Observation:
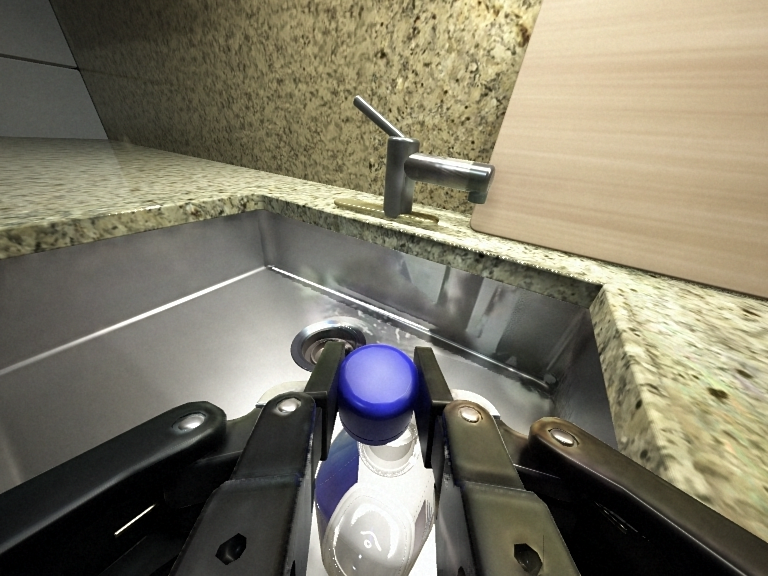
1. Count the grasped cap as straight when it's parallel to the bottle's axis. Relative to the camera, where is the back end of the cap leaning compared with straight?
Toward the camera
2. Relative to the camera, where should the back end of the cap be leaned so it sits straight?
Away from the camera
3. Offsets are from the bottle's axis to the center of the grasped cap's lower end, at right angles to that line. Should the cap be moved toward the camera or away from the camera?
away from the camera
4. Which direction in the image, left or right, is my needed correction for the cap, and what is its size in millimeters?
Right, 7.9 mm
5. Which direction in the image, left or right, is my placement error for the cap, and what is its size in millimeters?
Left, 7.9 mm
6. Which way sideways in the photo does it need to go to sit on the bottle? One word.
right
